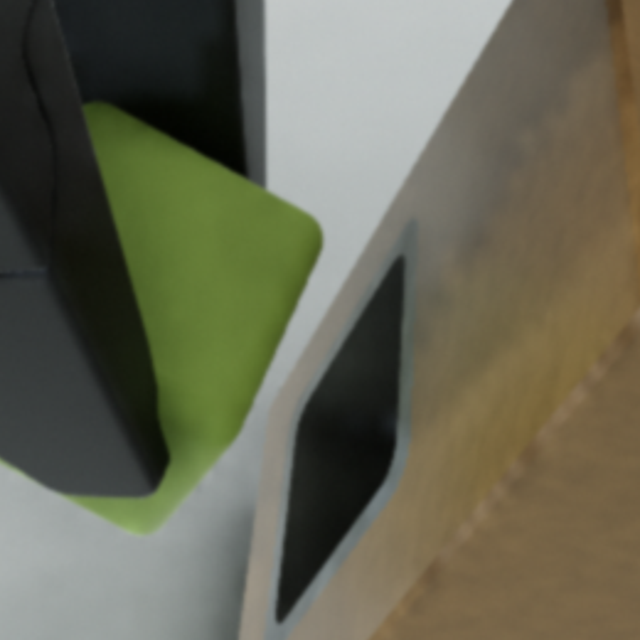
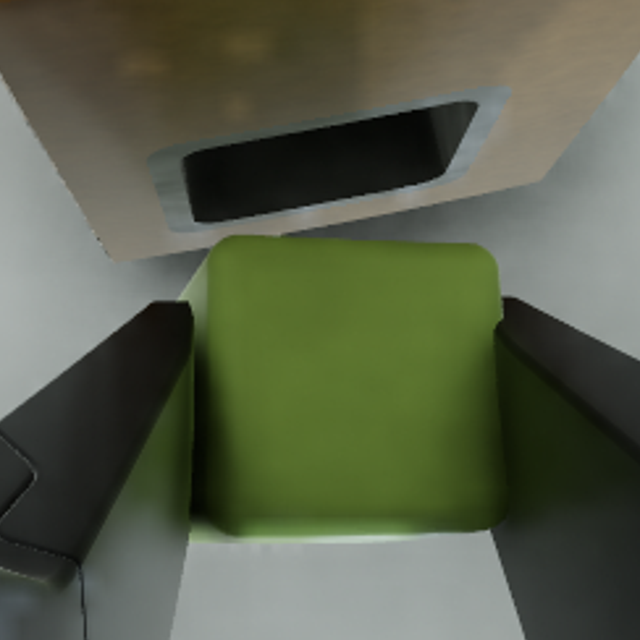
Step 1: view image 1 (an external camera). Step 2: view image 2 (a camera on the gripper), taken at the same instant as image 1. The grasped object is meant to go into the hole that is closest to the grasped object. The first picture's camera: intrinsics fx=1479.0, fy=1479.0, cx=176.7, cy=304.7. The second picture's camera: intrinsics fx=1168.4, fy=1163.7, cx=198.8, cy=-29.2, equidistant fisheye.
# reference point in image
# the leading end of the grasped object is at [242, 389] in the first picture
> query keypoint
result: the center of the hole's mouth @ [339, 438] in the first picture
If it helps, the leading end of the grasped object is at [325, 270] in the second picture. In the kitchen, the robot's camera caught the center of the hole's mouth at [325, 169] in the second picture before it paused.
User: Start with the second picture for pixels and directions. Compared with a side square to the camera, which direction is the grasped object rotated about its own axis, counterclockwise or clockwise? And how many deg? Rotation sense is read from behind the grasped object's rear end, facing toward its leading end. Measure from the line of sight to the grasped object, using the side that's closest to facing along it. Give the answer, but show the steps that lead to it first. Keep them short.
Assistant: Across its leading end, its midline runs from [191, 264] to [450, 273]
Square to the camera, that would run from [190, 273] to [459, 264]
So it's rolled about 16° clockwise
So: Clockwise, 16°
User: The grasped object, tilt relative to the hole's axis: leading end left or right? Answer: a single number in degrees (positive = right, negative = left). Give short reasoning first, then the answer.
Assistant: Leading end at [325, 270]
20 mm back along its center line: [328, 475]
If it were straight, that would be at [365, 471]
The difference has a component of 36.7 px left
At about 10.85 px/mm, that's 36.7 / 10.85 = 3.4 mm
Its rear end leans asin(3.4 / 20) = 10° that way, so its leading end points right
So: 10
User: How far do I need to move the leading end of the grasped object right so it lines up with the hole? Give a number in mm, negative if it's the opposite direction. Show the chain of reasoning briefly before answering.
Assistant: Leading end at [325, 270], hole at [325, 169]
Gap along the axis ≈ 10.0 mm
Pushed straight in, it lands at [304, 173]
Its miss has a component of 21.1 px left
Scale that way ≈ 10.11 px/mm
Offset = 21.1 / 10.11 = 2.1 mm
So: 2.1
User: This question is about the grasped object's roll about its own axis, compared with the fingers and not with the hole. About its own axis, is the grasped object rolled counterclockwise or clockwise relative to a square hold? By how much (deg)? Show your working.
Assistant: Across its leading end, its midline runs from [191, 264] to [450, 273]
Square in the fingers, that would run from [190, 270] to [457, 267]
So it's rolled about 11° clockwise
So: Clockwise, 11°
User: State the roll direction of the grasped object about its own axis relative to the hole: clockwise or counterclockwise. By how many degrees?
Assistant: Clockwise, 13°
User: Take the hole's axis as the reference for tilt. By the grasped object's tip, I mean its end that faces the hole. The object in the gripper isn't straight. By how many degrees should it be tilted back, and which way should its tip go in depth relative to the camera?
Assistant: 5°, tip toward the camera
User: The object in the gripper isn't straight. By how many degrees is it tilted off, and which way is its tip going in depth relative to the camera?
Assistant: 5°, tip away from the camera
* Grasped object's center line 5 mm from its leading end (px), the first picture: [196, 364]
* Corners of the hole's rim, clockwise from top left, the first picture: [406, 241], [395, 467], [272, 636], [297, 416]
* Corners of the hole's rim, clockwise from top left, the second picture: [176, 153], [484, 95], [441, 179], [195, 226]
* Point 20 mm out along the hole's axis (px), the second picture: [367, 365]
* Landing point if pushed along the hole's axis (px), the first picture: [340, 422]
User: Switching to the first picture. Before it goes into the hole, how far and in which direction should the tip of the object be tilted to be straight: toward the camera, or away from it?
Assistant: 4° away from the camera
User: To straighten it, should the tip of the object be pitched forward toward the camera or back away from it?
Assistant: The tip should be pitched back away from the camera.
